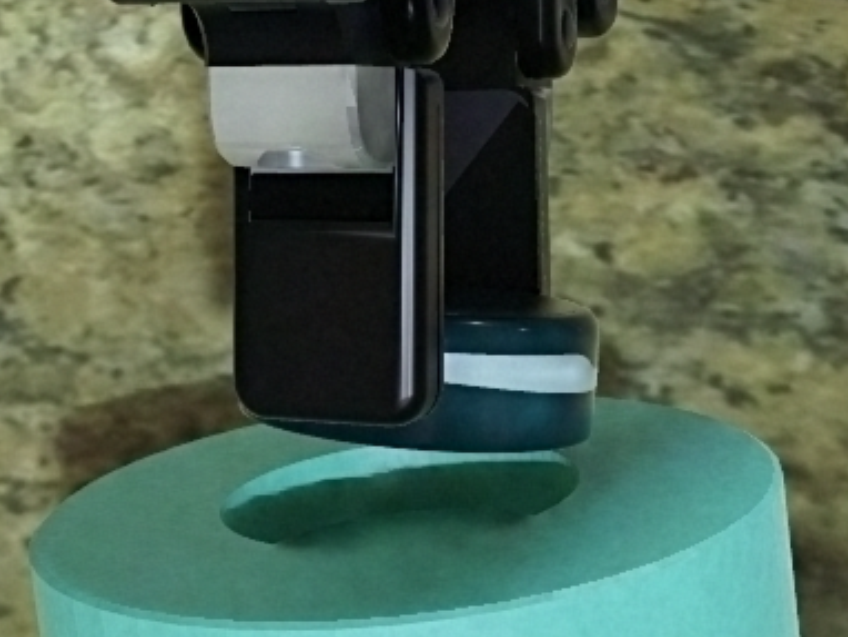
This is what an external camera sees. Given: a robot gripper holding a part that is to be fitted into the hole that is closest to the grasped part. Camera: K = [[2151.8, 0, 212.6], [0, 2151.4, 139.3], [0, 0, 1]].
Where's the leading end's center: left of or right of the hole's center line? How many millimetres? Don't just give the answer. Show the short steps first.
Leading end at (414, 420), hole at (398, 490)
Gap along the axis ≈ 8.3 mm
Pushed straight in, it lands at (422, 490)
Its miss has a component of 24.1 px right
Scale that way ≈ 8.65 px/mm
Offset = 24.1 / 8.65 = 2.8 mm
Final answer: right, 2.8 mm
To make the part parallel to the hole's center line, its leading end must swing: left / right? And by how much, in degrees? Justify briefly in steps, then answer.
Leading end at (414, 420)
10 mm back along its center line: (419, 334)
If it were straight, that would be at (403, 336)
The difference has a component of 16.2 px right
At about 8.74 px/mm, that's 16.2 / 8.74 = 1.9 mm
Its tail end leans asin(1.9 / 10) = 11° that way, so its leading end points left
Final answer: right, 11 deg
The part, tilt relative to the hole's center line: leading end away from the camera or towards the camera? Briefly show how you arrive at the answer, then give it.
Leading end at (414, 420)
10 mm back along its center line: (419, 334)
If it were straight, that would be at (403, 336)
The difference has a component of 1.7 px away from the camera
At about 1.86 px/mm, that's 1.7 / 1.86 = 0.9 mm
Its tail end leans asin(0.9 / 10) = 5° that way, so its leading end points towards the camera
Final answer: towards
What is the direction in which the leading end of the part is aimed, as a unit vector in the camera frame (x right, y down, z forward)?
[-0.06, 1.00, 0.03]
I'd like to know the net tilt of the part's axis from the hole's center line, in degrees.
12 deg
